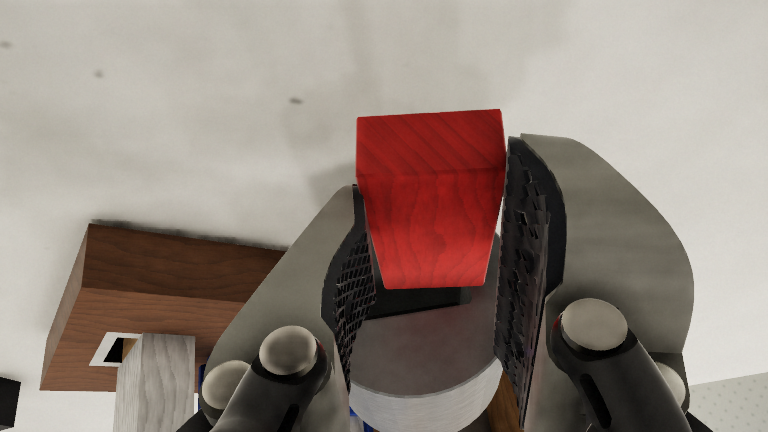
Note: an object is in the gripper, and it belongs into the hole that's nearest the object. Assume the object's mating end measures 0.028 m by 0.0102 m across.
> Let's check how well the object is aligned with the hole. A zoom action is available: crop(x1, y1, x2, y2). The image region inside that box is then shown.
crop(260, 82, 610, 432)
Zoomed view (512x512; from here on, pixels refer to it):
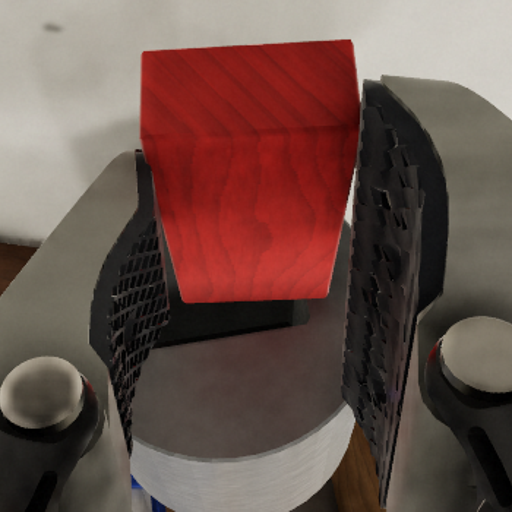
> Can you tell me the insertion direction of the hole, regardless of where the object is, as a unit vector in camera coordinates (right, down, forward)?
[0.08, 0.50, 0.86]
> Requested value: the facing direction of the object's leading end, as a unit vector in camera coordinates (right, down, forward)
[0.08, 0.47, 0.88]
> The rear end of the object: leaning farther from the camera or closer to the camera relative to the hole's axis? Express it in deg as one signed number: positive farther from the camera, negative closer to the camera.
-2
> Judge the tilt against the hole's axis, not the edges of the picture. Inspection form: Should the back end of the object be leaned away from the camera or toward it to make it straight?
The back end should be leaned 2° away from the camera.
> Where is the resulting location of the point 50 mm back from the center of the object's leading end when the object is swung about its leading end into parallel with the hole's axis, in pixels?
[248, 149]
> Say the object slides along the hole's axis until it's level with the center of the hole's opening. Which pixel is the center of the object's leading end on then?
[254, 290]
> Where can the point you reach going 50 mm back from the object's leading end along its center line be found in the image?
[250, 158]
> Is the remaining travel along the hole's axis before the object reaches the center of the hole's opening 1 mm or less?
Yes
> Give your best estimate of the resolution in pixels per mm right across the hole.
5.2
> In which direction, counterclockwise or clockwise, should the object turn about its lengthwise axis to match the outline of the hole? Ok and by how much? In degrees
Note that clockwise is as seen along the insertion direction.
Counterclockwise, 8°
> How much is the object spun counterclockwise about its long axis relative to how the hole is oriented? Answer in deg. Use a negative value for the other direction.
-8
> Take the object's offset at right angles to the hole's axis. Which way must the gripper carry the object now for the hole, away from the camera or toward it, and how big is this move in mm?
Toward the camera, 1.4 mm.
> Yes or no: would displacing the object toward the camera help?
Yes
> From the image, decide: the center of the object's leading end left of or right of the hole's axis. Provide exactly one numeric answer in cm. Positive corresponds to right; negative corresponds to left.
0.70
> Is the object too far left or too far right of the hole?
right
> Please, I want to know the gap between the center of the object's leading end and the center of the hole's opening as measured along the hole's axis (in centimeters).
0.06 cm
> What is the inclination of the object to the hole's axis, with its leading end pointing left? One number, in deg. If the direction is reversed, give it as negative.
0
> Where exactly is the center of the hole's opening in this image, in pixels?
[218, 300]
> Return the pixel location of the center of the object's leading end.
[254, 289]
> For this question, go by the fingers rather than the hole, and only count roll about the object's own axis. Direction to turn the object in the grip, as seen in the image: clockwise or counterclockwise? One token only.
clockwise
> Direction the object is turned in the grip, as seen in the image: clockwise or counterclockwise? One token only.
counterclockwise
